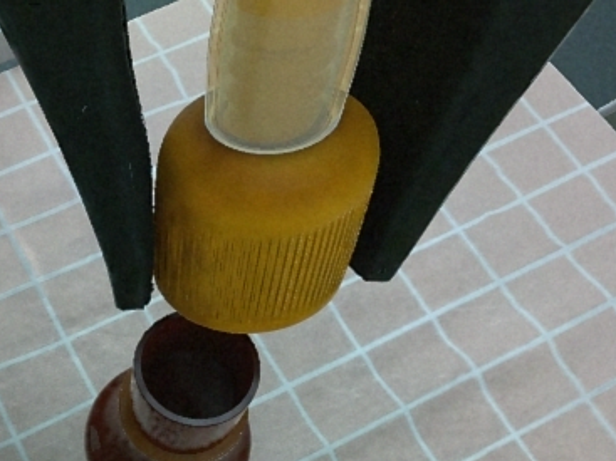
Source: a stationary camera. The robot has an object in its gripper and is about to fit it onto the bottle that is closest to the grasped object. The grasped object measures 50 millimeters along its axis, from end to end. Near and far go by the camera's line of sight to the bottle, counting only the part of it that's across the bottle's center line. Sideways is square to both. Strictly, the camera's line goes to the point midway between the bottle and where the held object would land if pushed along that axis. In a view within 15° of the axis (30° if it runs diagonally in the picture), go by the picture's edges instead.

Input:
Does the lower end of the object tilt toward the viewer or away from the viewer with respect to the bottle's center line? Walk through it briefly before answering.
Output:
If it were straight, the object would be seen about 41° from end-on
It's seen about 51° from end-on
Its top leans 51 - 41 = 10° away from the viewer, so its lower end points toward the viewer
=> Toward
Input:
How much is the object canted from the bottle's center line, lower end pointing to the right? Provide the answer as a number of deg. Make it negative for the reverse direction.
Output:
+11
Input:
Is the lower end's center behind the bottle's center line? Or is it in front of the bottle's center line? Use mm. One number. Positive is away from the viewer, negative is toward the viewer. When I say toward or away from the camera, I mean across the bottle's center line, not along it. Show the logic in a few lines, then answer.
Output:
Lower end at (245, 264), bottle at (197, 365)
Gap along the axis ≈ 8.9 mm
Pushed straight on, it lands at (231, 296)
Its miss has a component of 77.1 px away from the viewer
Scale that way ≈ 4.68 px/mm
Offset = 77.1 / 4.68 = 16.5 mm
=> +16.5
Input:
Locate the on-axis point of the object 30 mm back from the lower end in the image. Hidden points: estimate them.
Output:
(288, 29)
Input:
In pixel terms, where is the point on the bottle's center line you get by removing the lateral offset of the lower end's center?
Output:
(207, 340)
